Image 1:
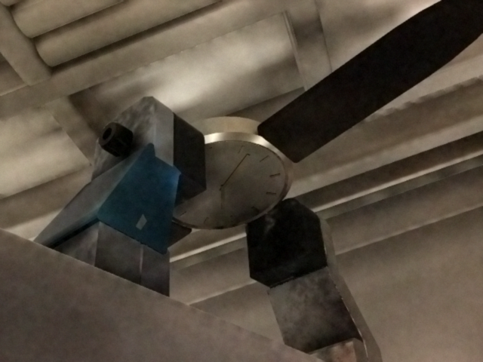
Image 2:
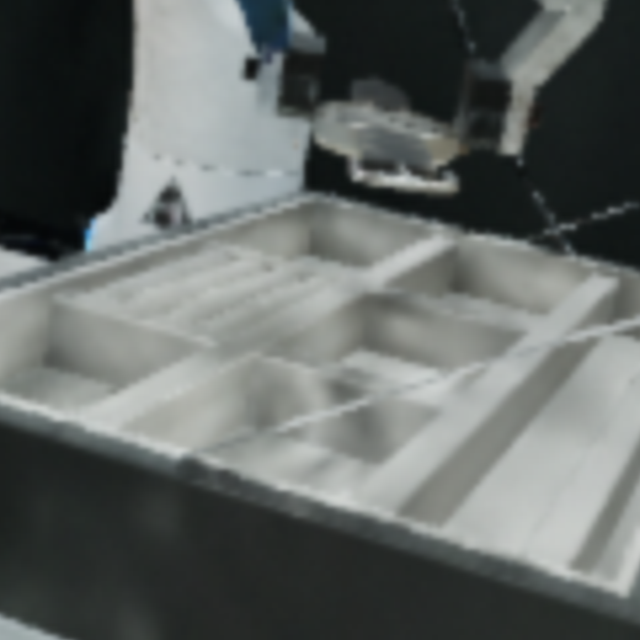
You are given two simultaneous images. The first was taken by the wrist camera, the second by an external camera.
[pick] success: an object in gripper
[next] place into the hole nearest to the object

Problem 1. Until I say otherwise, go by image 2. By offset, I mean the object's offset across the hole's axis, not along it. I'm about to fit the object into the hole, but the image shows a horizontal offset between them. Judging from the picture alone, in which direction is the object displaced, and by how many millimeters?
Left, 14.4 mm.
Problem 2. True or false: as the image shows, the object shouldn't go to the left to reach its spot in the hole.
True
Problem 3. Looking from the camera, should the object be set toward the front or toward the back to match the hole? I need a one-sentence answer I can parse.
It should be set toward the front.
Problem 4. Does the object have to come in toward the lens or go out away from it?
in
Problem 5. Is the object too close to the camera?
No.
